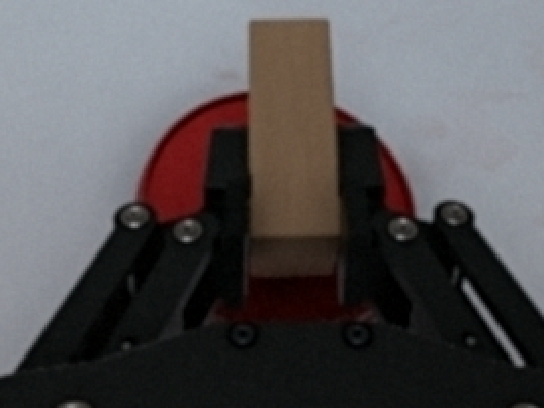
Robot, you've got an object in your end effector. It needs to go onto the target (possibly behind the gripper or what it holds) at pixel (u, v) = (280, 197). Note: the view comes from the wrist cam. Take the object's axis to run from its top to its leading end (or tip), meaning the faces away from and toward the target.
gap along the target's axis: 9.2 mm
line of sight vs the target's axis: 35°
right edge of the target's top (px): (416, 236)
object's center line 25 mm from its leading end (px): (291, 128)
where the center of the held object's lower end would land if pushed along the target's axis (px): (281, 194)

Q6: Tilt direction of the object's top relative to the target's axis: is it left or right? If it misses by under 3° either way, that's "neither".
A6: left

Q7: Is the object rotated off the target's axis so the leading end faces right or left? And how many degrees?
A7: right, 4°

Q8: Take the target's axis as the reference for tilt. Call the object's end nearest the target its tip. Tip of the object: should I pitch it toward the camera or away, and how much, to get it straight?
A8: Toward, 18°

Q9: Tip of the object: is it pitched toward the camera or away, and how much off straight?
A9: Away, 18°
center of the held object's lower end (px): (288, 170)

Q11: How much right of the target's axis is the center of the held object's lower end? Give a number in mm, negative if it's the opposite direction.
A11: 0.0

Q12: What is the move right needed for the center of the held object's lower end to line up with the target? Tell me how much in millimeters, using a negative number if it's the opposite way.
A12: 0.0
